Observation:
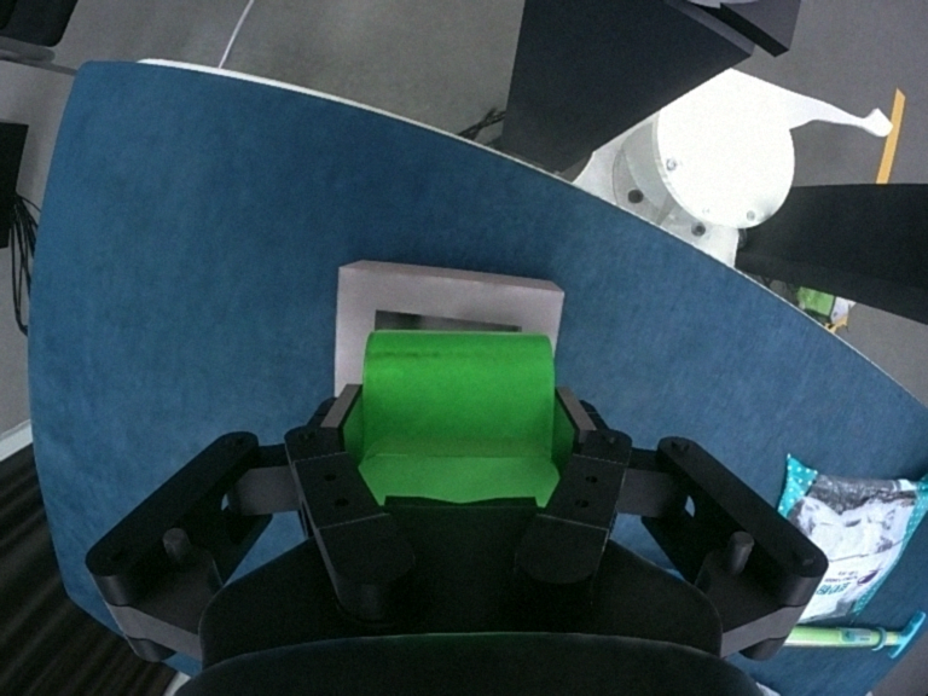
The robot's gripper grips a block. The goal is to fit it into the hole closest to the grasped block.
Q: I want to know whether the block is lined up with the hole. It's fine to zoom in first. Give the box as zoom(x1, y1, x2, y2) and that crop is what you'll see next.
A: zoom(350, 270, 660, 580)
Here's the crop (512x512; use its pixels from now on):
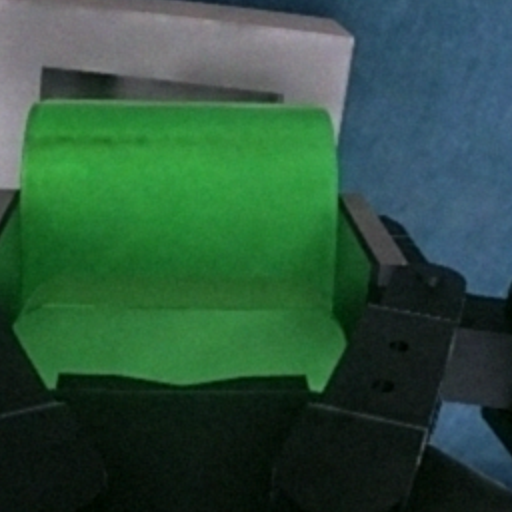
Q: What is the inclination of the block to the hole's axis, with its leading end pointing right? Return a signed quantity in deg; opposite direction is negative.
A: -2
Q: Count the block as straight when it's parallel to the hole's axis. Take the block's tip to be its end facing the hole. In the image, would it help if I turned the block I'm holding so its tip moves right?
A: Yes
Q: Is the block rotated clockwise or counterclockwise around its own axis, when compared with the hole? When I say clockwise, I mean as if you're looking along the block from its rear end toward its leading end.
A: counterclockwise
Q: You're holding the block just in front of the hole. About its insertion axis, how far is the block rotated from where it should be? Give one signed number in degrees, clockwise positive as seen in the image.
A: -5°
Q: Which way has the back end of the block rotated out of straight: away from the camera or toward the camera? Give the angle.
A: Toward the camera, 11°
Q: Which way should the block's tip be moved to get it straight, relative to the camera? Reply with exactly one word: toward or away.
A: toward
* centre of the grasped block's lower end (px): (176, 230)
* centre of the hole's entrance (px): (150, 194)
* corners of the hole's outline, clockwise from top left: (41, 66), (284, 94), (250, 309), (31, 282)
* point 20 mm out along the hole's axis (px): (142, 222)
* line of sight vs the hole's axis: 21 degrees
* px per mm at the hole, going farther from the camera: 3.4
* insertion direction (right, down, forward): [0.05, -0.27, 0.96]
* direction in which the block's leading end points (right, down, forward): [-0.02, -0.08, 1.00]
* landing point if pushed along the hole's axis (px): (182, 192)
